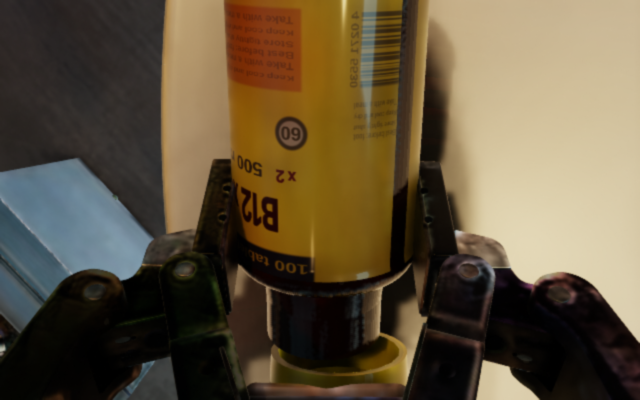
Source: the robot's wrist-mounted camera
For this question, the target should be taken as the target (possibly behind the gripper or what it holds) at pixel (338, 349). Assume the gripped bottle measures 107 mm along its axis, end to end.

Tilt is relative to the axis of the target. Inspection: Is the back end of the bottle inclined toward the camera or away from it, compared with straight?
The back end is inclined 13° toward the camera.
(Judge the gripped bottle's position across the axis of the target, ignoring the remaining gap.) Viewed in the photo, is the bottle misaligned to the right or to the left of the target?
Left
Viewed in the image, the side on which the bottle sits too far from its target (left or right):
Left
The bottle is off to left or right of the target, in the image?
Left
